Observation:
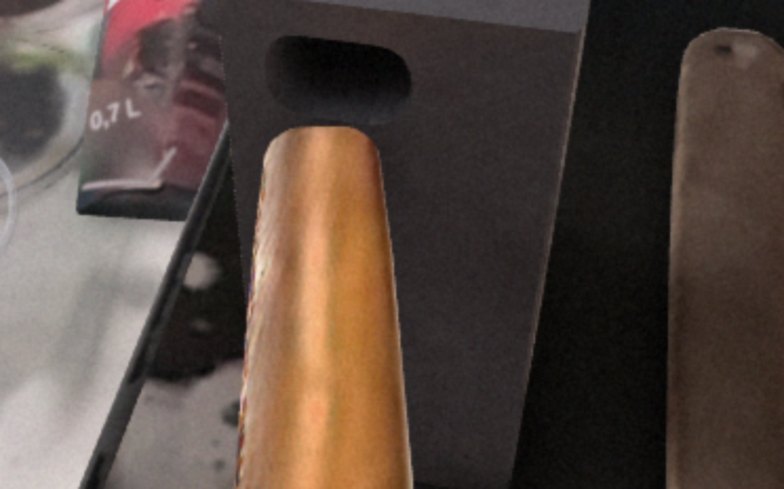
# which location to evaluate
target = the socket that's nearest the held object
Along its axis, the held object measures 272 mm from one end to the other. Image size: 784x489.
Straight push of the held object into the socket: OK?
Not yet. Tilt the held object's rear end 13.9° left, pivoting on its leading end. Move the held object 0.9 mm left and 2.9 mm toward the camera. Then push it straight in.
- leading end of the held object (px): (322, 153)
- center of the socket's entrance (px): (337, 81)
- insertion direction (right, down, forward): [0.26, -0.72, 0.64]
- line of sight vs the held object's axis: 45.5°
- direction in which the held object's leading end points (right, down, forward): [0.03, -0.77, 0.64]
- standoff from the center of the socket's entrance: 7.1 mm
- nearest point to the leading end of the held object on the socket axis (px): (320, 129)
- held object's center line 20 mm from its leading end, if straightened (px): (267, 310)
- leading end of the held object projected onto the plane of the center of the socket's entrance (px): (338, 105)
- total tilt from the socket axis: 14.0°
